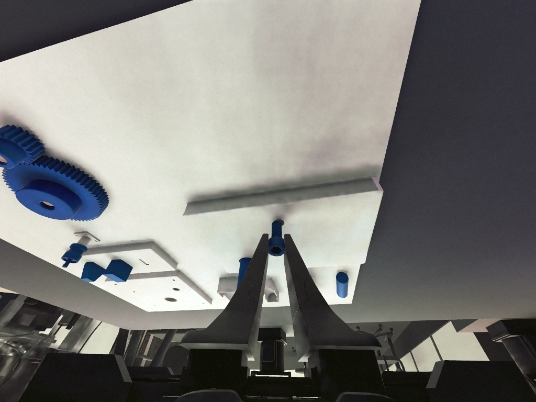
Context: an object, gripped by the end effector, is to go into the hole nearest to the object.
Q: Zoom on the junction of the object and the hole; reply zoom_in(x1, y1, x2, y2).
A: zoom_in(220, 190, 320, 290)
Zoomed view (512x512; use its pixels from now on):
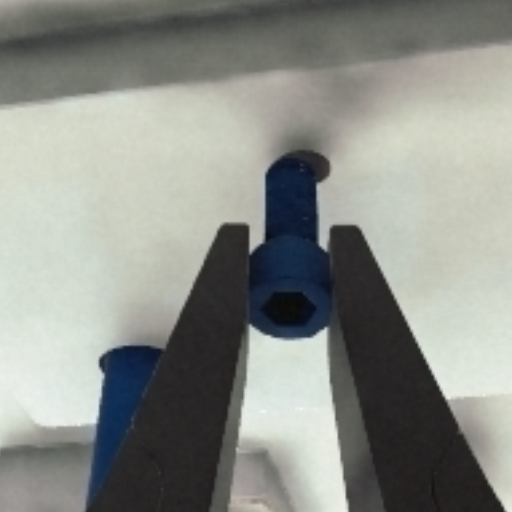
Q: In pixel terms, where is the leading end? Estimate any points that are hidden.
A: [290, 174]
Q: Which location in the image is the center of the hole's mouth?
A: [302, 169]
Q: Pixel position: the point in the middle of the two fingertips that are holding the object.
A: [280, 242]
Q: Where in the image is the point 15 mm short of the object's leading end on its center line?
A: [289, 241]
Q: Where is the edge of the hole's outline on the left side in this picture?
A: [273, 169]
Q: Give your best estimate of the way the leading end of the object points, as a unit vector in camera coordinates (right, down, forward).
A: [0.04, -0.56, 0.83]
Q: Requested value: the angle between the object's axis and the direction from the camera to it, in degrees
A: 40
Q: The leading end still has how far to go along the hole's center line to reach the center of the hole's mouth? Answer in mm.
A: 1 mm
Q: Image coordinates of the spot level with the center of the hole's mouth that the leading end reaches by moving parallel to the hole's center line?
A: [290, 167]
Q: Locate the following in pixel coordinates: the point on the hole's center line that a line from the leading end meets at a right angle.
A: [302, 176]
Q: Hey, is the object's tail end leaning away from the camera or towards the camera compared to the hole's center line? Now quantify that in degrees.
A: 12 degrees towards
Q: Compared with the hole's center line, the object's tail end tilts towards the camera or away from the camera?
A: towards
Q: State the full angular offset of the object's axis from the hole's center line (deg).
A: 12
